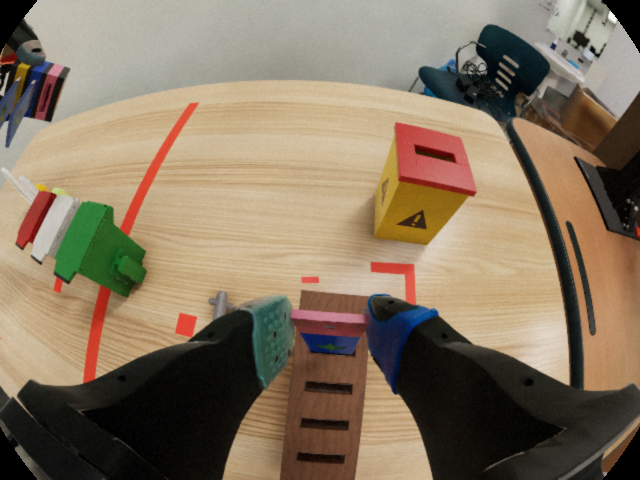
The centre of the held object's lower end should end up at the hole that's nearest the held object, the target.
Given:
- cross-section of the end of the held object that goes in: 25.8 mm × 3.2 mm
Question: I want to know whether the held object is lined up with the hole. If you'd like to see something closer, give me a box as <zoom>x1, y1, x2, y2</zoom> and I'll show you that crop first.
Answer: <zoom>280, 310, 380, 410</zoom>
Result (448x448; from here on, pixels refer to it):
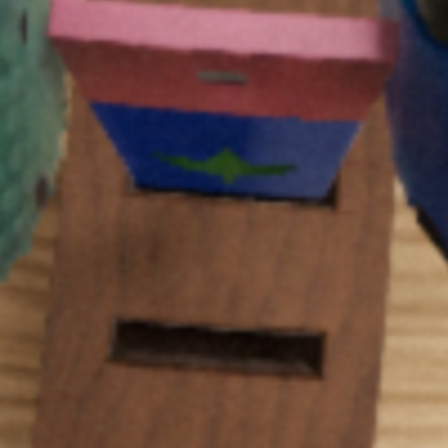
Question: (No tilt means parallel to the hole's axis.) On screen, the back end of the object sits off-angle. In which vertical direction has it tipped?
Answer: Up
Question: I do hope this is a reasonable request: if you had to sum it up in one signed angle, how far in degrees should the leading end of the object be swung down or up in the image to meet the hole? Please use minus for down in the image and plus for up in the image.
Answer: +6.9°
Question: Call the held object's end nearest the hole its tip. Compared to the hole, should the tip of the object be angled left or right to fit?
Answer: Left.
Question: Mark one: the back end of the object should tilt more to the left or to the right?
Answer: right
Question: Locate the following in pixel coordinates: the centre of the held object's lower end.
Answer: (230, 181)
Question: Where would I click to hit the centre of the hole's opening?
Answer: (231, 179)
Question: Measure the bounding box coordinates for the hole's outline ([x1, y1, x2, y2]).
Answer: [123, 147, 337, 209]
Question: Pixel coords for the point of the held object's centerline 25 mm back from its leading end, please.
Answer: (228, 150)
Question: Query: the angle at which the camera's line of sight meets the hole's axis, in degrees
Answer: 4.5°
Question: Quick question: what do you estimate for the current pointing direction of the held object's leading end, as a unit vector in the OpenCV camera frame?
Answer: [0.05, 0.55, 0.83]
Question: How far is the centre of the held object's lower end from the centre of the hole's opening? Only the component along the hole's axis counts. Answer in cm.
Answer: Hard to tell when looking along the axis: about 0.00 to 0.80 cm. A look from the side would help.
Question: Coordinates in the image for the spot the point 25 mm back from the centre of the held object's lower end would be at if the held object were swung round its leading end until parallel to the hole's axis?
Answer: (246, 175)
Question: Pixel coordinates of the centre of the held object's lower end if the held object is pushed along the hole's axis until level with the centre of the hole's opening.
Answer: (229, 181)
